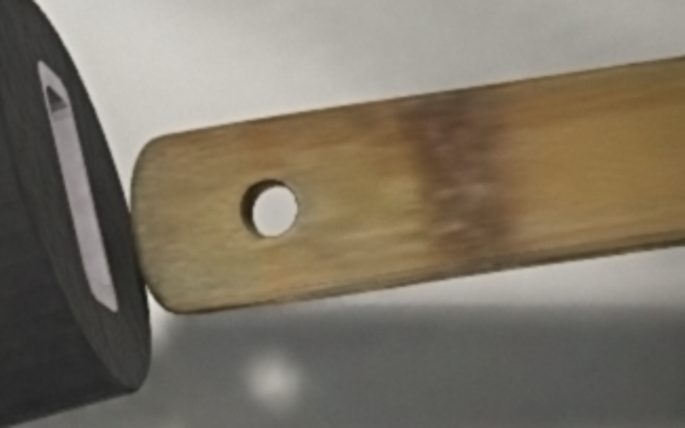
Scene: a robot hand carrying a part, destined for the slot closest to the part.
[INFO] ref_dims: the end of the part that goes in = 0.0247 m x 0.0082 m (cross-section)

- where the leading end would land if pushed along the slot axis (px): [112, 239]
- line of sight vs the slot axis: 77 degrees

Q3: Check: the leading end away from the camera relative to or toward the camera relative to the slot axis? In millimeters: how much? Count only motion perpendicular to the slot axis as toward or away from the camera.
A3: away, 10.6 mm

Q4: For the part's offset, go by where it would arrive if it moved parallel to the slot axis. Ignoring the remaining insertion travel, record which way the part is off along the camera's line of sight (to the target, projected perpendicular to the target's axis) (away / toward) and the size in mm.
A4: Away, 10.6 mm

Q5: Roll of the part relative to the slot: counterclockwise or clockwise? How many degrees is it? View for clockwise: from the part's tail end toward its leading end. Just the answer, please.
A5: counterclockwise, 10 degrees

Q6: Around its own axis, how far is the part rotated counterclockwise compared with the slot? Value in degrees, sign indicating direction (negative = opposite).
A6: 10

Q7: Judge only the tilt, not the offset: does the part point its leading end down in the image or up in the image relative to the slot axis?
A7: up

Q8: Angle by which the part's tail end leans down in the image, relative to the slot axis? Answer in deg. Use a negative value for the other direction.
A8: 8
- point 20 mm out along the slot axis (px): [221, 139]
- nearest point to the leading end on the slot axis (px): [101, 177]
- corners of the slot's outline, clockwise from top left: [43, 80], [68, 104], [111, 290], [87, 271]
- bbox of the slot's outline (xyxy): [43, 80, 111, 290]
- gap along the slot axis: 3.3 mm
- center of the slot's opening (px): [77, 185]
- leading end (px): [135, 232]

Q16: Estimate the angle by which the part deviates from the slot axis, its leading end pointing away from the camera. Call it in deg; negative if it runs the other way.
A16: 3
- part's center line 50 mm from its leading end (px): [512, 177]
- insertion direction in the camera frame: [-0.90, 0.30, 0.31]
